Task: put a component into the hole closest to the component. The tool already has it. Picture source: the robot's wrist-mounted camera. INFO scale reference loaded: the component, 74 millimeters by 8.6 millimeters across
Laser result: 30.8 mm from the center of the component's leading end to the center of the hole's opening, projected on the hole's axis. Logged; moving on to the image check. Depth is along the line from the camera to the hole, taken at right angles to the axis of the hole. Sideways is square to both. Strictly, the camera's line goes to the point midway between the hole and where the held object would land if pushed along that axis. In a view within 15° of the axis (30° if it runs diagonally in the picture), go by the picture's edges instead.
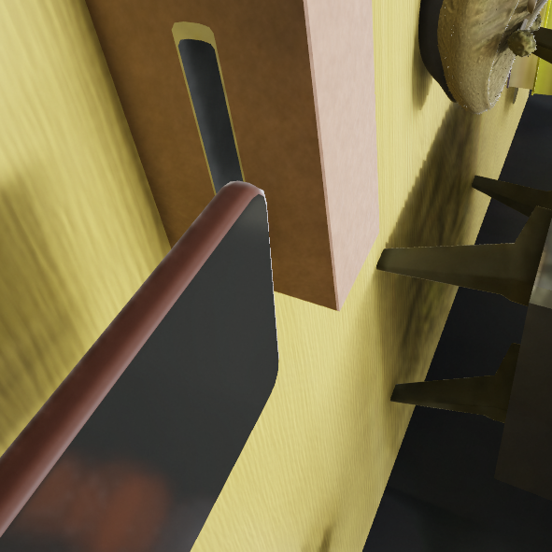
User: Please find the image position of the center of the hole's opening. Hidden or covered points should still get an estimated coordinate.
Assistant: (221, 152)
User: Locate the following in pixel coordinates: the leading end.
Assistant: (262, 281)
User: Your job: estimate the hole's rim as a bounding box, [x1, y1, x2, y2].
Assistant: [179, 38, 254, 241]
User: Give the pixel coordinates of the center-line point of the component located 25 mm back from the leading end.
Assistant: (220, 349)
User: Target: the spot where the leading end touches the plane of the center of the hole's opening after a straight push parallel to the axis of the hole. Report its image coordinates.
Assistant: (308, 206)
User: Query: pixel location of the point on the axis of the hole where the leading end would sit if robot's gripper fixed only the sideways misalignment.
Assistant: (166, 221)
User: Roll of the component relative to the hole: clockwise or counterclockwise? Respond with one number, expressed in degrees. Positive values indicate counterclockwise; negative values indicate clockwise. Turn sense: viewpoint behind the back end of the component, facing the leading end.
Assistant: -1
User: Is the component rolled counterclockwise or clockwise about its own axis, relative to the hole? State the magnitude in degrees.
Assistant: 1 degree clockwise
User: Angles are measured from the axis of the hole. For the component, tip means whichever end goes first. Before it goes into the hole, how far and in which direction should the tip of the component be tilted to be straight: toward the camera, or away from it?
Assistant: 9° toward the camera
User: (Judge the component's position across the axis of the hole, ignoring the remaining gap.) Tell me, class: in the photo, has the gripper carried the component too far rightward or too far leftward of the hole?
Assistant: It has carried it too far rightward.
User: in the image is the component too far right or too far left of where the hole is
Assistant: too far right
